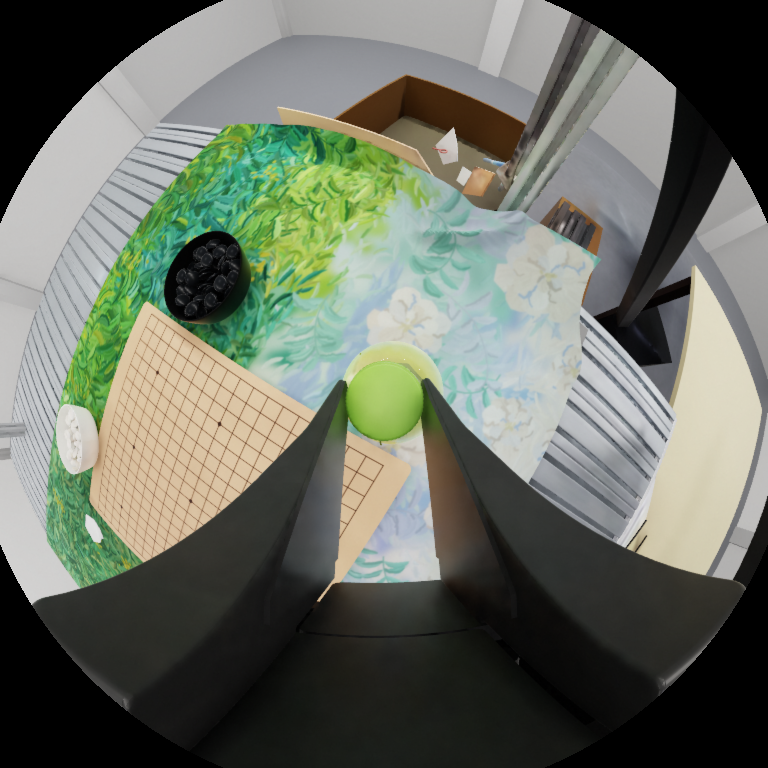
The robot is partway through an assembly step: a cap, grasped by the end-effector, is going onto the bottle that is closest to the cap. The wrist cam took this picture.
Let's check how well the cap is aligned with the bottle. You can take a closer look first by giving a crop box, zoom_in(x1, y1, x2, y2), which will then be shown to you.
zoom_in(290, 340, 430, 480)
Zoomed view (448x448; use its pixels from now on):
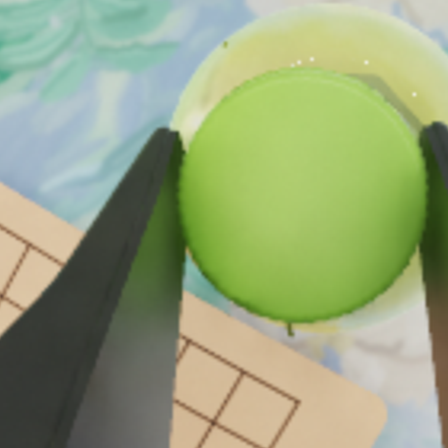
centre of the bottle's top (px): (338, 161)
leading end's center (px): (302, 188)
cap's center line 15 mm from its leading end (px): (303, 198)
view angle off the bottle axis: 3 degrees
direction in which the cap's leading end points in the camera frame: [-0.01, -0.02, 1.00]
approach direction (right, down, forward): [0.00, 0.05, 1.00]
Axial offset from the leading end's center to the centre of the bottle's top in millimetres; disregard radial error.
Unclear from nearly end-on: roughly 0 to 5 mm. A side view would help.
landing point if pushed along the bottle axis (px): (302, 188)
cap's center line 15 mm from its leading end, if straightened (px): (302, 189)
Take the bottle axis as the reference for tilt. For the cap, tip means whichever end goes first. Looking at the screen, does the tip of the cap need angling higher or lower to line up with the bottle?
Lower
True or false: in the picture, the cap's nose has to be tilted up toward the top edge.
False
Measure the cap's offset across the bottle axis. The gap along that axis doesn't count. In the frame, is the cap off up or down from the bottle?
down
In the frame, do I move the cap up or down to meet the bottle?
up
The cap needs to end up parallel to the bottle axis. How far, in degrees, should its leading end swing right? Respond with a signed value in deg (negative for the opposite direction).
0
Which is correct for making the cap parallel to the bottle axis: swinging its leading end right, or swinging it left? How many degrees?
0 degrees
